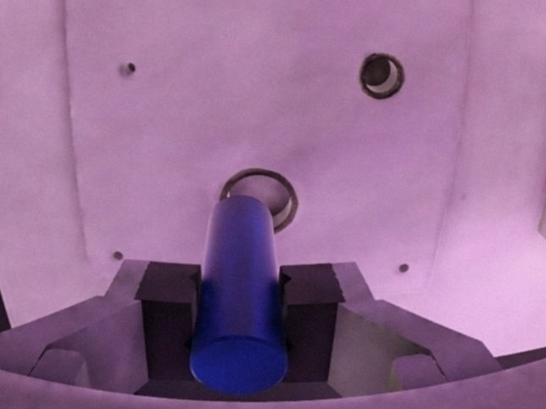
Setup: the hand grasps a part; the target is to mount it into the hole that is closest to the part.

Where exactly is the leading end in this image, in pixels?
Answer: [240, 221]

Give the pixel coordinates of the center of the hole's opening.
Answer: [258, 204]

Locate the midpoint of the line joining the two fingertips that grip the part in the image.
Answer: [239, 291]

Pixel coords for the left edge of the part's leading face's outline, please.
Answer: [209, 218]

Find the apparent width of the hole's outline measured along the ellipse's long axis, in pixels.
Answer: 65 px

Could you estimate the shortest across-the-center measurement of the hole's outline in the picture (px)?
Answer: 56 px

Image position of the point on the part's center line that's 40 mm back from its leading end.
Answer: [238, 331]

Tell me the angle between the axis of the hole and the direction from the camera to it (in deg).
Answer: 27.7°

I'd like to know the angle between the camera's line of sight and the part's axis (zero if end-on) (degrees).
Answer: 31.0°

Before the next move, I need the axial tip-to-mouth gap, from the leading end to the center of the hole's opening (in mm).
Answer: 15.0 mm

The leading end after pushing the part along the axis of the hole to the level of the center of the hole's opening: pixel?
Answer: [245, 195]

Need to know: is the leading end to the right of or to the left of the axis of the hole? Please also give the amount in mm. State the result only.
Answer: Left, 4.1 mm

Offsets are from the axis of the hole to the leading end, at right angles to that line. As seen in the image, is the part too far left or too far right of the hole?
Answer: Too far left

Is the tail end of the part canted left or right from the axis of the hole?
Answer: Right

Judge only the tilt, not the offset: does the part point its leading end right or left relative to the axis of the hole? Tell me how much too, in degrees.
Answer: Left, 4.5°

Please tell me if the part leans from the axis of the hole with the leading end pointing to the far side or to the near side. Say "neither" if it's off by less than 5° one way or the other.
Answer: neither

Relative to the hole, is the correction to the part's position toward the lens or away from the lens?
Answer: Away from the lens

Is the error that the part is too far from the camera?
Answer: No
